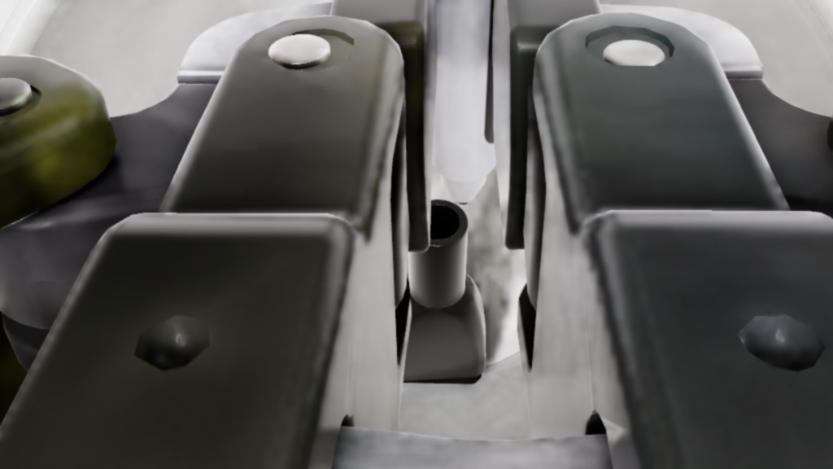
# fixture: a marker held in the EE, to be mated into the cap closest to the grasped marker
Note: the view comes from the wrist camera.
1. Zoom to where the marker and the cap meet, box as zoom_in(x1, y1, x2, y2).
zoom_in(310, 50, 570, 310)
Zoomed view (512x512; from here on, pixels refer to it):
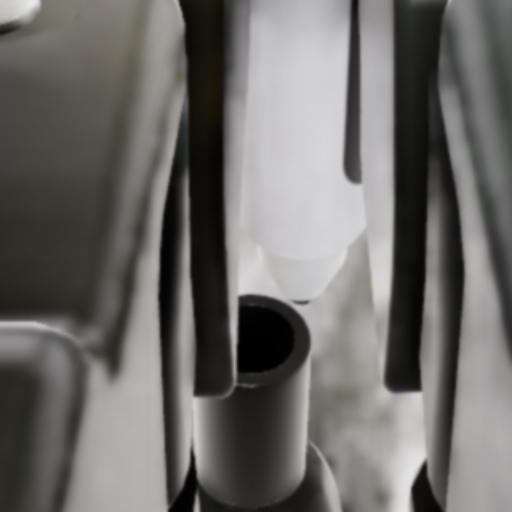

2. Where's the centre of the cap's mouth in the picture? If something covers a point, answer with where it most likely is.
(251, 338)

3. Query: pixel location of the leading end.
(301, 302)

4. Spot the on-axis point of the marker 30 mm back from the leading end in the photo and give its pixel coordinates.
(305, 89)

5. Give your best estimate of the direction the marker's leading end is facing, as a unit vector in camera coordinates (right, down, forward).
[0.03, 0.44, 0.90]

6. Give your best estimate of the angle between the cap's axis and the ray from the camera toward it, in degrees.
39°

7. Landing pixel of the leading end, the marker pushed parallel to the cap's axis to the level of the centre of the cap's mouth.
(298, 367)

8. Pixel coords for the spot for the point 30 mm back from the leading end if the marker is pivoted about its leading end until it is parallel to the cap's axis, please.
(313, 16)

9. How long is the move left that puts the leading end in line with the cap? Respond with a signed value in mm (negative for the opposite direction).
4.0

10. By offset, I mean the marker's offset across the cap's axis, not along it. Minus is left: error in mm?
4.0 mm

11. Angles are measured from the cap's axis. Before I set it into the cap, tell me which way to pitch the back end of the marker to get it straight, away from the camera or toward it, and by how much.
Away from the camera by 12°

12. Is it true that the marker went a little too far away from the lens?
No

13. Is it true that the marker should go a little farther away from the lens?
Yes
